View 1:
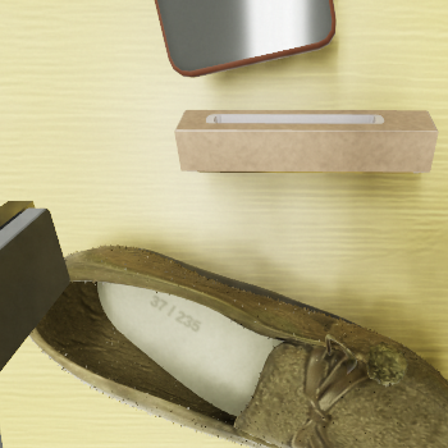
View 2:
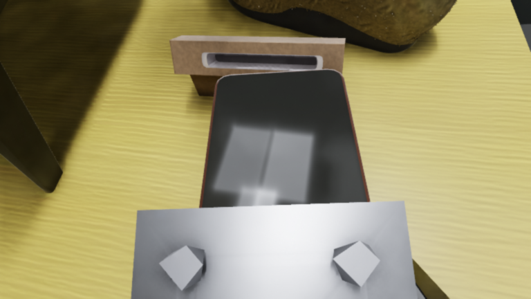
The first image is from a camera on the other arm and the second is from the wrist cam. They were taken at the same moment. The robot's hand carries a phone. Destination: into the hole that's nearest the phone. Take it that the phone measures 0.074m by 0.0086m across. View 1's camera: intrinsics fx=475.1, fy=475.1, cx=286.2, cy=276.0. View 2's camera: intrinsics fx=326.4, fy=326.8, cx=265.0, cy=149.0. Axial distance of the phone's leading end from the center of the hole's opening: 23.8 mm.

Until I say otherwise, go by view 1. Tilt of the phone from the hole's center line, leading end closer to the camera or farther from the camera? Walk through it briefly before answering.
If it were straight, the phone would be seen about 73° from end-on
It's seen about 100° from end-on
Its tail end leans 100 - 73 = 27° farther from the camera, so its leading end points closer to the camera
Answer: closer
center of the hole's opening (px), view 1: [294, 118]
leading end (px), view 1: [255, 63]
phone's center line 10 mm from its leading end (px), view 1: [250, 38]
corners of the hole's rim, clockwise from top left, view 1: [215, 114], [374, 114], [376, 123], [212, 122]
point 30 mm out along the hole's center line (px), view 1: [294, 49]
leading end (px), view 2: [278, 75]
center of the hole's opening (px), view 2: [260, 61]
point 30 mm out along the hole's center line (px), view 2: [247, 74]
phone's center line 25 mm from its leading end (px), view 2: [279, 106]
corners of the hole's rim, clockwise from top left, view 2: [206, 53], [317, 56], [316, 71], [207, 67]
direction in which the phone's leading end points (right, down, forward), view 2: [0.00, -0.80, 0.59]
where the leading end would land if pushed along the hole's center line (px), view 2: [285, 65]
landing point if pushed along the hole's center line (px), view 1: [258, 117]
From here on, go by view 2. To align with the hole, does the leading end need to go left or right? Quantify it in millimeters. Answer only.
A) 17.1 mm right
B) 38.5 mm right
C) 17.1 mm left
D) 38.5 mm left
C
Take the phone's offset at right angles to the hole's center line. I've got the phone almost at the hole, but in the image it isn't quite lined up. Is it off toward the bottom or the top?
bottom
